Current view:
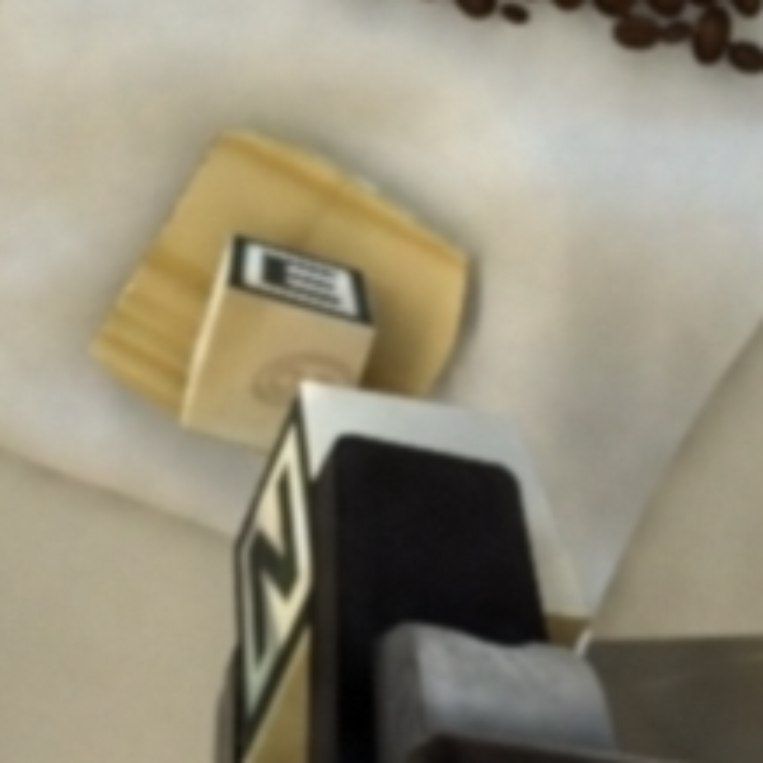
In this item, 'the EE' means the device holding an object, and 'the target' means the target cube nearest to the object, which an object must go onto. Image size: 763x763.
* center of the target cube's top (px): (278, 380)
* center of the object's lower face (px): (373, 481)
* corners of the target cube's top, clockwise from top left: (223, 285), (379, 328), (330, 470), (177, 432)
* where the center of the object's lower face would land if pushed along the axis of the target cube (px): (345, 316)

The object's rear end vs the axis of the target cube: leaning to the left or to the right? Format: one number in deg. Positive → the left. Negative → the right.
-2.3

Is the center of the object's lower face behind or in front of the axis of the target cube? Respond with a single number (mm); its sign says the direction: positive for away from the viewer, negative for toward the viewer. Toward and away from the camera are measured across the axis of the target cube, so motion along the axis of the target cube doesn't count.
-11.3

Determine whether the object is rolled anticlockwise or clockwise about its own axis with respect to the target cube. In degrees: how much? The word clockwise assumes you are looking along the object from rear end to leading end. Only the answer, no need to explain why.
anticlockwise, 0.4 degrees

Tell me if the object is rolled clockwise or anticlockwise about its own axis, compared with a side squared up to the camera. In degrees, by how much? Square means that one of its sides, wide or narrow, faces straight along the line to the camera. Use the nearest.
clockwise, 27.3 degrees

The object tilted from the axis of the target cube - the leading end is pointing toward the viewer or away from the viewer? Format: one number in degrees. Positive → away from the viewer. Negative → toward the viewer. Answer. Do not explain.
-15.6

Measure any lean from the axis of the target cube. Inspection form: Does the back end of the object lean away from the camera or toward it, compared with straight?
The back end leans 15.6° away from the camera.
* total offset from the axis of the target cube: 17.3 mm
